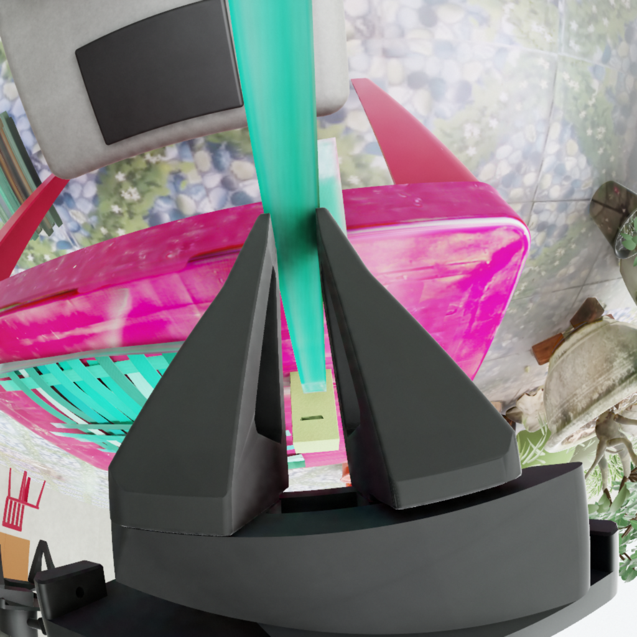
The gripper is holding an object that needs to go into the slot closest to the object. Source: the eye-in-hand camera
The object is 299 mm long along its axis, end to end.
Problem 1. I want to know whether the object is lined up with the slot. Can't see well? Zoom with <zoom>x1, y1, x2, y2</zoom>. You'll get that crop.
<zoom>270, 330, 380, 440</zoom>
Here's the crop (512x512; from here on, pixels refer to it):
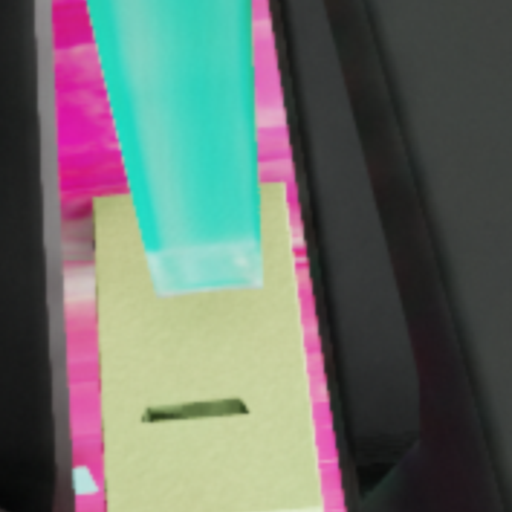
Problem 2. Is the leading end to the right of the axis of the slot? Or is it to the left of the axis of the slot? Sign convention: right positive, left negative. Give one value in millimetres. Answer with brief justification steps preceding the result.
Leading end at (209, 292), slot at (194, 410)
Gap along the axis ≈ 28.6 mm
Pushed straight in, it lands at (216, 373)
Its miss has a component of 25.3 px right
Scale that way ≈ 6.26 px/mm
Offset = 25.3 / 6.26 = 4.0 mm
=> 4.0
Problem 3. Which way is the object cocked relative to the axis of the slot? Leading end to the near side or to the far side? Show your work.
If it were straight, the object would be seen about 28° from end-on
It's seen about 19° from end-on
Its back end leans 28 - 19 = 9° to the near side, so its leading end points to the far side
=> Far side
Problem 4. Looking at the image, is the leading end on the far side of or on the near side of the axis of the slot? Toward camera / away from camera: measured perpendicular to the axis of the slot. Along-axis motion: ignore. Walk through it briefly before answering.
Leading end at (209, 292), slot at (194, 410)
Gap along the axis ≈ 28.6 mm
Pushed straight in, it lands at (216, 373)
Its miss has a component of 34.1 px to the far side
Scale that way ≈ 5.64 px/mm
Offset = 34.1 / 5.64 = 6.0 mm
=> Far side
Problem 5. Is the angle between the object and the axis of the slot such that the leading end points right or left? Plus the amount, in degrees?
Right, 1°
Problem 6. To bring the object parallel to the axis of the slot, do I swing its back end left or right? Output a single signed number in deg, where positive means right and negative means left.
1
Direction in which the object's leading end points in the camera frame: [0.03, 0.52, 0.85]
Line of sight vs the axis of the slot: 23°
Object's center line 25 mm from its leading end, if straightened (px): (202, 204)
